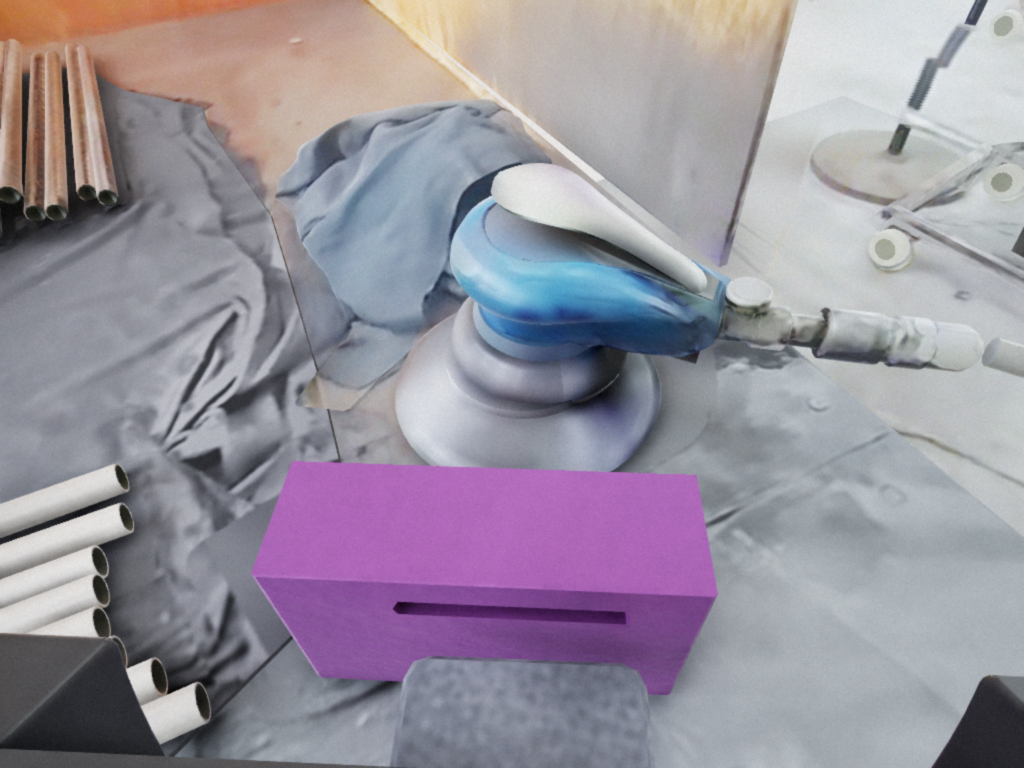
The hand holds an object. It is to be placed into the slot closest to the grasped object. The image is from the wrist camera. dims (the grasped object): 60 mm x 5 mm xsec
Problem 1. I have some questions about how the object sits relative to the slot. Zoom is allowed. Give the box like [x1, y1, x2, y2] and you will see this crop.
[260, 288, 740, 768]
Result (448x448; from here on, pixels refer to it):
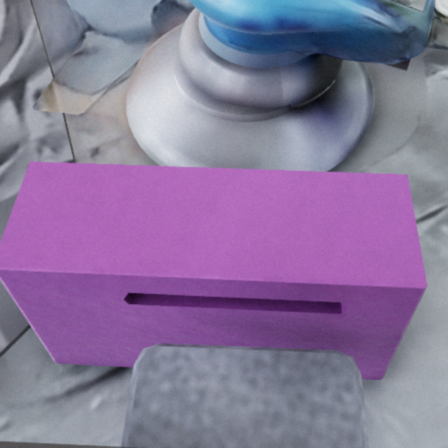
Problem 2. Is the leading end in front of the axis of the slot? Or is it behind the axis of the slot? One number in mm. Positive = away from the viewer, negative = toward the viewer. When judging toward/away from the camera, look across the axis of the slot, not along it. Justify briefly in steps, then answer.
Leading end at [247, 346], slot at [234, 303]
Gap along the axis ≈ 10.2 mm
Pushed straight in, it lands at [248, 309]
Its miss has a component of 5.4 px away from the viewer
Scale that way ≈ 1.52 px/mm
Offset = 5.4 / 1.52 = 3.6 mm
So: 3.6
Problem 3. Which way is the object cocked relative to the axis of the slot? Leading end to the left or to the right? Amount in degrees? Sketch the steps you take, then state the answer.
Leading end at [247, 346]
20 mm back along its center line: [245, 428]
If it were straight, that would be at [244, 429]
The difference has a component of 1.0 px to the right
At about 4.05 px/mm, that's 1.0 / 4.05 = 0.2 mm
Its tail end leans asin(0.2 / 20) = 1° that way, so its leading end points to the left
So: Left, 1 degree
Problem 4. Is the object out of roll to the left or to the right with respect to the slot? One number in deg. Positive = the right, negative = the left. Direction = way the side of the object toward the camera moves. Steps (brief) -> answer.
Across its leading end, its midline runs from [146, 342] to [349, 350]
Matched to the slot, that would run from [146, 342] to [349, 350]
So it's rolled about 0°
So: 0
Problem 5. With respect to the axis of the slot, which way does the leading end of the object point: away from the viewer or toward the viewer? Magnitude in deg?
Away, 2 degrees
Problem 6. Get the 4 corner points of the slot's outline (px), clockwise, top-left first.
[121, 292], [347, 302], [344, 314], [125, 304]
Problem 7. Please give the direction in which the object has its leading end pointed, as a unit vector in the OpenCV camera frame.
[0.04, -0.70, 0.71]
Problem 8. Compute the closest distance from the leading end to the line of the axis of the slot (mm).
5.5 mm
